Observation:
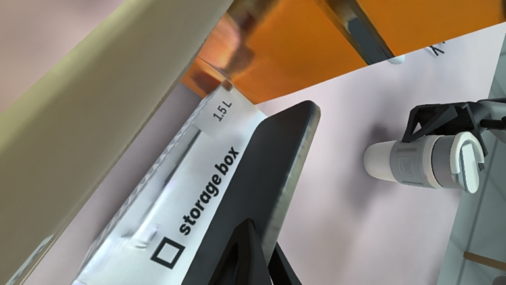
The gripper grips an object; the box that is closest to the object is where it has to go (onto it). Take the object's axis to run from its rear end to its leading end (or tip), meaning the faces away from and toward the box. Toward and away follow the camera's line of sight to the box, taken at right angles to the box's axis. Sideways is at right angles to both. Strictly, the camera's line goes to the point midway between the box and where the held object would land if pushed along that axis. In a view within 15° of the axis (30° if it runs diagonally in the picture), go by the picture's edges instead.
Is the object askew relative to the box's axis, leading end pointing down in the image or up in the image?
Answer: down
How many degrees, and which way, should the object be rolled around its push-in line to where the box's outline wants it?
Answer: 5° clockwise.
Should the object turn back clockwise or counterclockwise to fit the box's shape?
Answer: clockwise
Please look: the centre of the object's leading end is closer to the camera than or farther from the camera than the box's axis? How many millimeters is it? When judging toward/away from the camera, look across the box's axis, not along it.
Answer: 8.3 mm farther
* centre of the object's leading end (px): [223, 206]
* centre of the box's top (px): [204, 197]
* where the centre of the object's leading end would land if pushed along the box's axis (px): [213, 200]
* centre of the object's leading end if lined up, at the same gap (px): [213, 203]
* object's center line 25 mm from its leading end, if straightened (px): [234, 212]
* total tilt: 7°
